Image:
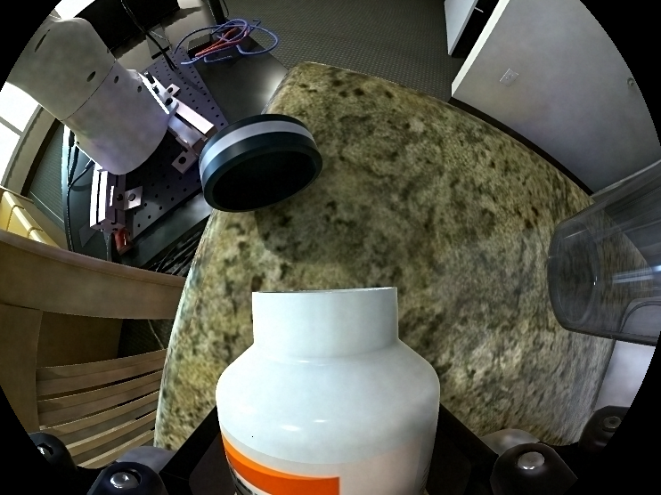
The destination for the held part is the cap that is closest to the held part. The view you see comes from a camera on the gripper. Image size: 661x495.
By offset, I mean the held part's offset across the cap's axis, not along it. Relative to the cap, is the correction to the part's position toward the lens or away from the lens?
Away from the lens
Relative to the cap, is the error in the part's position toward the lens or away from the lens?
Toward the lens
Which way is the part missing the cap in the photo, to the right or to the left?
It's missing it to the right.
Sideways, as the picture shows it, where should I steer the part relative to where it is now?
Further left
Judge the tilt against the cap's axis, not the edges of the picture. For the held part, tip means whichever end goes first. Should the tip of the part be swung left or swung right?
It should be swung left.
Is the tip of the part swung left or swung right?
It's swung right.
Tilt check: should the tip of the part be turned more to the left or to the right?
left
